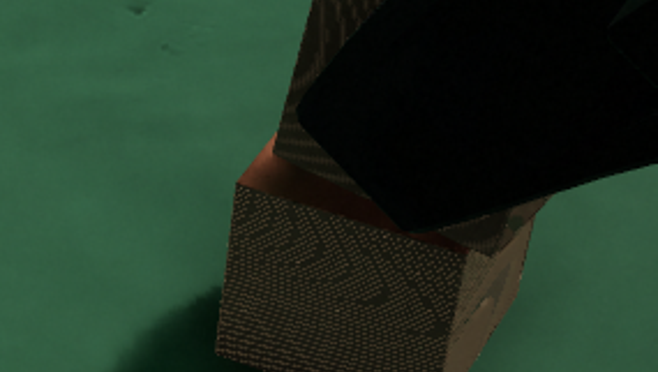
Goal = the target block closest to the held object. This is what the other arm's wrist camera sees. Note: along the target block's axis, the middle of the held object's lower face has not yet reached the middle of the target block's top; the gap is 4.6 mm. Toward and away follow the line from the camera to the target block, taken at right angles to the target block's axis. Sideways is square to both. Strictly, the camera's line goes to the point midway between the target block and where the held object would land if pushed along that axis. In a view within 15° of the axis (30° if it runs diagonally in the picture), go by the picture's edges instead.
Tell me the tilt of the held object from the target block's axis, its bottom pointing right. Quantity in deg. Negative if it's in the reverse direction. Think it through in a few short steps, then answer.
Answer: Bottom at (440, 145)
10 mm back along its center line: (461, 81)
If it were straight, that would be at (453, 79)
The difference has a component of 8.7 px right
At about 8.84 px/mm, that's 8.7 / 8.84 = 1.0 mm
Its back end leans asin(1.0 / 10) = 6° that way, so its bottom points left
Final answer: -6

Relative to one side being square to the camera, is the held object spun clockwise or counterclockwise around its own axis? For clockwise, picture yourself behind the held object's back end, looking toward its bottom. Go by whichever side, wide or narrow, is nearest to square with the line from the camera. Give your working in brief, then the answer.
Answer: Across its bottom, its midline runs from (333, 96) to (553, 197)
Square to the camera, that would run from (320, 115) to (565, 177)
So it's rolled about 17° clockwise
Final answer: Clockwise

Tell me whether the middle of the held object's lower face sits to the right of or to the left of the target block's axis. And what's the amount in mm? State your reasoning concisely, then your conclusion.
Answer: Bottom at (440, 145), target block at (396, 151)
Gap along the axis ≈ 4.6 mm
Pushed straight on, it lands at (434, 175)
Its miss has a component of 42.2 px right
Scale that way ≈ 8.44 px/mm
Offset = 42.2 / 8.44 = 5.0 mm
Final answer: Right, 5.0 mm

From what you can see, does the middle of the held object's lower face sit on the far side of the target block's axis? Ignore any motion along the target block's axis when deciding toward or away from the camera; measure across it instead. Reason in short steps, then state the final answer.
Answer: Bottom at (440, 145), target block at (396, 151)
Gap along the axis ≈ 4.6 mm
Pushed straight on, it lands at (434, 175)
Its miss has a component of 18.1 px to the near side
Scale that way ≈ 4.8 px/mm
Offset = 18.1 / 4.8 = 3.8 mm
Final answer: No

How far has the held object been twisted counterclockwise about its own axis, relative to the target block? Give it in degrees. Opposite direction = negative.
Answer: -7

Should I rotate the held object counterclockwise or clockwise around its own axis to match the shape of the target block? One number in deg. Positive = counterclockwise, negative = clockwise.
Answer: +7
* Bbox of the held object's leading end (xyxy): [269, 41, 611, 260]
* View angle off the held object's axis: 53°
